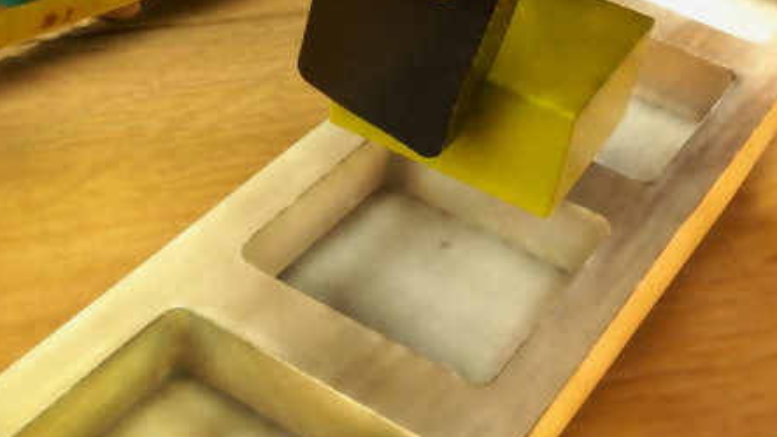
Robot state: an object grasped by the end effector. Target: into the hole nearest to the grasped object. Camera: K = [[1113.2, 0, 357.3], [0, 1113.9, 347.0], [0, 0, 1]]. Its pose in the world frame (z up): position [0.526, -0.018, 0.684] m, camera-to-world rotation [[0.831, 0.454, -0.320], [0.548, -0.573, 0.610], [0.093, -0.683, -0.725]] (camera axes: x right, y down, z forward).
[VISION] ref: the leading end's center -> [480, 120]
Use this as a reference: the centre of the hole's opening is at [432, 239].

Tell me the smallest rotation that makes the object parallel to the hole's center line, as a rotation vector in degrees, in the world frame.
[0, -2, 0]
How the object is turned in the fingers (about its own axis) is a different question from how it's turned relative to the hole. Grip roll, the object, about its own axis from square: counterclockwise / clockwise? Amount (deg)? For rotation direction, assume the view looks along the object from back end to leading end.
counterclockwise, 2.7°
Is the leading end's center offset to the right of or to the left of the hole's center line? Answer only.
right
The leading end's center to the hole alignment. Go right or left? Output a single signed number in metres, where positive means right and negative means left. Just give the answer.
-0.0033
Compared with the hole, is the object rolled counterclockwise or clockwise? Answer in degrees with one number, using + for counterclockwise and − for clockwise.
3.4
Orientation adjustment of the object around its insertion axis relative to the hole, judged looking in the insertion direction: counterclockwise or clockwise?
clockwise
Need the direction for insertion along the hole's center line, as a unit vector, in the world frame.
[0.00, 0.00, -1.00]
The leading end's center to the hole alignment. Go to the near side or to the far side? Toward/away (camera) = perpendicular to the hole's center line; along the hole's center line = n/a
near side
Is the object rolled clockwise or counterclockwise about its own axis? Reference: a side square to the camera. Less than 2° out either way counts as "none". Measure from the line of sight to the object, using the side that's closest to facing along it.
clockwise
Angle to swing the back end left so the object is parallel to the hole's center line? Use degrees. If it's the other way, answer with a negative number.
1.5
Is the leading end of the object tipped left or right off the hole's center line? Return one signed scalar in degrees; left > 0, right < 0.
1.5
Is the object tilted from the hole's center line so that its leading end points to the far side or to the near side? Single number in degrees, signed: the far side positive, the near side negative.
0.3
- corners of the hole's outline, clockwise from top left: [230, 254], [390, 119], [618, 224], [485, 391]
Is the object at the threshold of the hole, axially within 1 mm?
no
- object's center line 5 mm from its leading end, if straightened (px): [487, 89]
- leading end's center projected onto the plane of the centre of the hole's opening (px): [467, 183]
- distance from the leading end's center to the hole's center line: 0.0139 m
